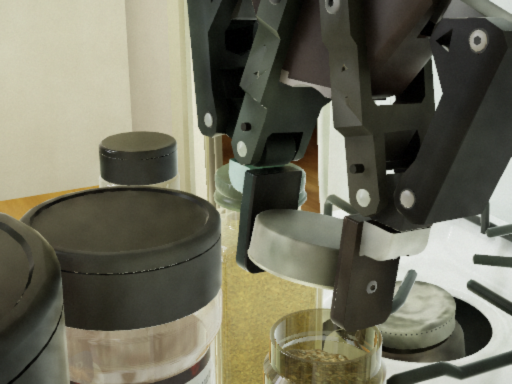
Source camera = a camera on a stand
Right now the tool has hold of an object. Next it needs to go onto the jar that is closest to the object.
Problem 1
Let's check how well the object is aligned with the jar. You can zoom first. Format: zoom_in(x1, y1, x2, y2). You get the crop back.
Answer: zoom_in(210, 164, 430, 384)
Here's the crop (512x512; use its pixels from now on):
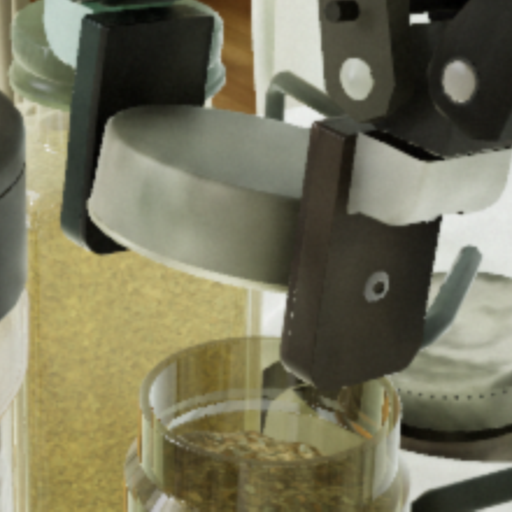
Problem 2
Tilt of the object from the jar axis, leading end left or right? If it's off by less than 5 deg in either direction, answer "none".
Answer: left
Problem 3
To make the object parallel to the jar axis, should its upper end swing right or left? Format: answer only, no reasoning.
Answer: left
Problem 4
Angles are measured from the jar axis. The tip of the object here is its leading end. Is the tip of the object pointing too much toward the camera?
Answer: Yes
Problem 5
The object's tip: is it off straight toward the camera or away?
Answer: Toward, by 8°.
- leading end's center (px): [239, 238]
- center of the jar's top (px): [269, 396]
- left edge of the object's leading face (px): [87, 205]
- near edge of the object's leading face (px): [240, 288]
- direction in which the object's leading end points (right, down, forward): [-0.19, 0.96, 0.22]
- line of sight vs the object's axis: 73 deg
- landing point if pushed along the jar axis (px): [235, 390]
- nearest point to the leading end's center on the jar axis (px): [274, 242]
